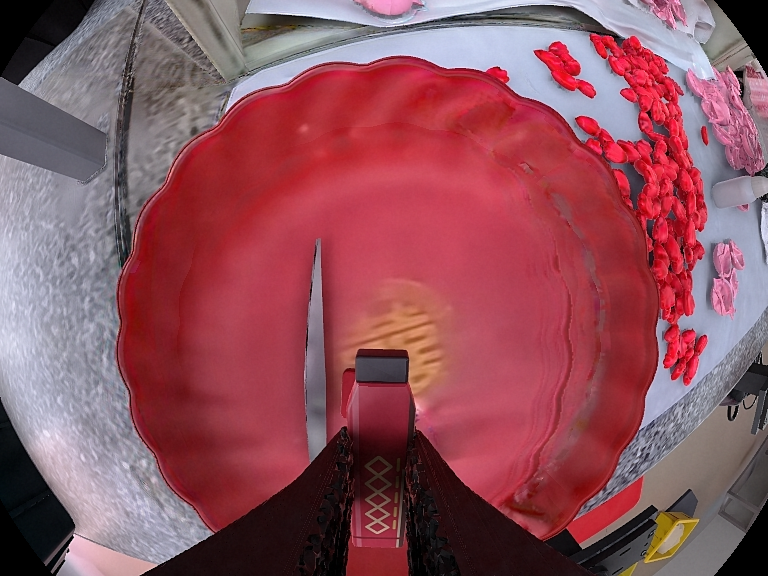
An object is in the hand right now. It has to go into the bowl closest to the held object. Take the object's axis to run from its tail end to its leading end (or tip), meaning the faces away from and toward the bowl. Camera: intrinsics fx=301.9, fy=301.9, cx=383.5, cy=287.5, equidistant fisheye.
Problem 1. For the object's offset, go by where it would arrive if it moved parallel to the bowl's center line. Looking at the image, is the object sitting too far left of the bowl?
Yes
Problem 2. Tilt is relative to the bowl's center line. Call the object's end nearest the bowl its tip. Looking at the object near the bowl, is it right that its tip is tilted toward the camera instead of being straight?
Yes
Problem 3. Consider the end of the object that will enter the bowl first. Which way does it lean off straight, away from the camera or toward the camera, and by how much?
Toward the camera, 4°
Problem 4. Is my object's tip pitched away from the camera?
No.
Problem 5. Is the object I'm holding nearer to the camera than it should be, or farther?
It's farther than it should be.
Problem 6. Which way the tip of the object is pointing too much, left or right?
It points too much to the right.
